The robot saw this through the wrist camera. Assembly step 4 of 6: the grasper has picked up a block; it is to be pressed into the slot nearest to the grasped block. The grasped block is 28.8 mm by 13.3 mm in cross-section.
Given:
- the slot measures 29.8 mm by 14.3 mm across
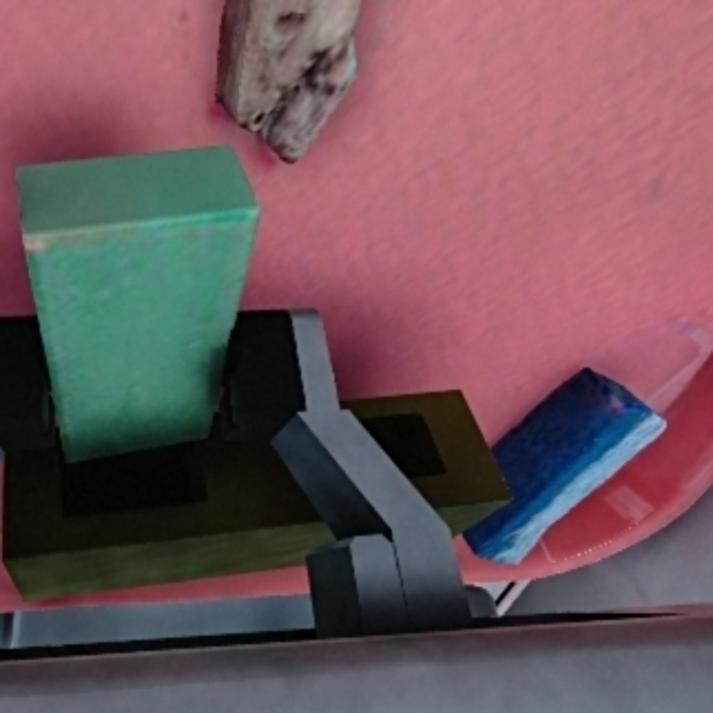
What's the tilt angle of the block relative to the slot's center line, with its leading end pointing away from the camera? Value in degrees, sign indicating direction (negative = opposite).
-1
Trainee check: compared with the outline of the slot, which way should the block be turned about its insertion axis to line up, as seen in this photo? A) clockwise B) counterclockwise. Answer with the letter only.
A
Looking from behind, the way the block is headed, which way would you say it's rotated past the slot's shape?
Counterclockwise.
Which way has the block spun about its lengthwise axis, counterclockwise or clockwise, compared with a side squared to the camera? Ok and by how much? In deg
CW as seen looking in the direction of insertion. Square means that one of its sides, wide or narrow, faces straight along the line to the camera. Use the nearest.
Counterclockwise, 11 degrees
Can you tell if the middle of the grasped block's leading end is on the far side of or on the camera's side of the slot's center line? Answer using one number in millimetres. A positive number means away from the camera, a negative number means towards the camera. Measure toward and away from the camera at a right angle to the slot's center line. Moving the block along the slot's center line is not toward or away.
8.4
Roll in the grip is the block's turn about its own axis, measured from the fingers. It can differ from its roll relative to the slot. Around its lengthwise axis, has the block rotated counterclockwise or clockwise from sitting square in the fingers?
Counterclockwise
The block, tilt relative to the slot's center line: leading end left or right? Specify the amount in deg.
Right, 1 degree
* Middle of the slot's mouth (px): (130, 474)
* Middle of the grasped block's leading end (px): (132, 422)
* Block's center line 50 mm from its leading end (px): (135, 253)
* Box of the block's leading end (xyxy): [58, 383, 209, 465]
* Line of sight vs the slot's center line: 21 degrees
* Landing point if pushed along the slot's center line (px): (132, 435)
